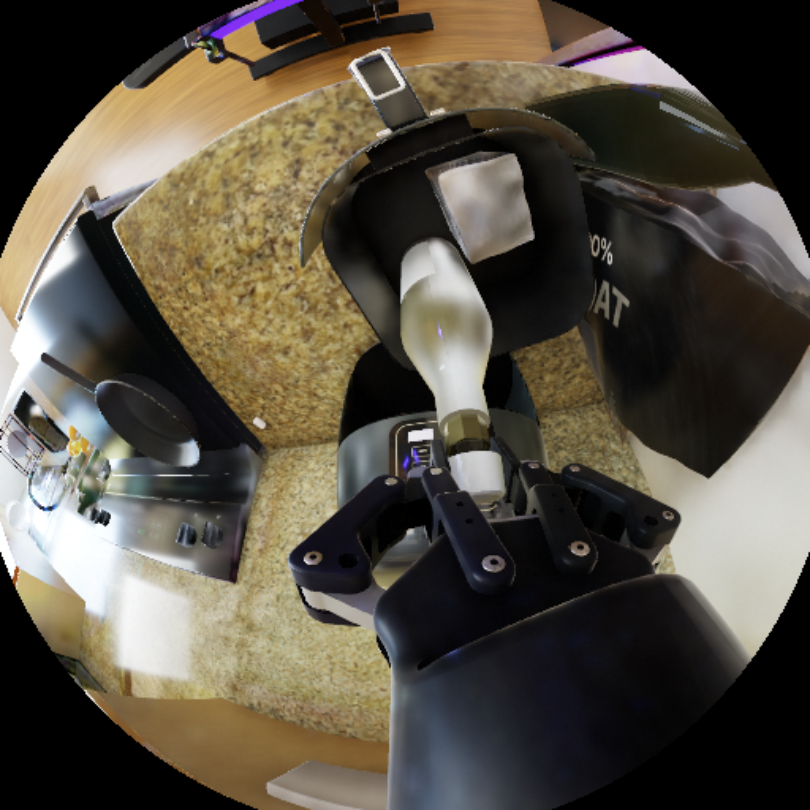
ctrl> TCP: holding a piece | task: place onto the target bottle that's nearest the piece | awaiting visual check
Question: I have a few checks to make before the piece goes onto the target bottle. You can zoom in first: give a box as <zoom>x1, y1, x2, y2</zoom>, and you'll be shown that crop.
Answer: <zoom>400, 370, 560, 530</zoom>
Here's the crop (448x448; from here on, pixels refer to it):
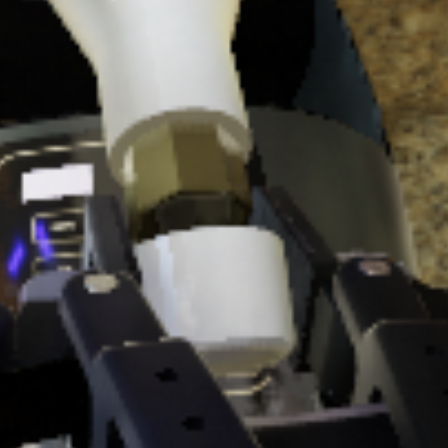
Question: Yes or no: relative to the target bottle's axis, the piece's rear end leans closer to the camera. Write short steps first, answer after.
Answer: If it were straight, the piece would be seen about 60° from end-on
It's seen about 71° from end-on
Its rear end leans 71 - 60 = 11° farther from the camera, so its leading end points closer to the camera
Answer: No
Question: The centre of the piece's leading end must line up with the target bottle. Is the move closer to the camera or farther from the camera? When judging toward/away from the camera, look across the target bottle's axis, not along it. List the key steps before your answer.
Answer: Leading end at [200, 258], target bottle at [192, 223]
Gap along the axis ≈ 12.3 mm
Pushed straight on, it lands at [191, 203]
Its miss has a component of 20.3 px closer to the camera
Scale that way ≈ 2.79 px/mm
Offset = 20.3 / 2.79 = 7.3 mm
Answer: Farther
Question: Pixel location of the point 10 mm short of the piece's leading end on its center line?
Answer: [206, 310]
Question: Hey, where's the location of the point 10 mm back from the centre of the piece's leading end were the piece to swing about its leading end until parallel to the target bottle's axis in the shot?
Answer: [207, 306]
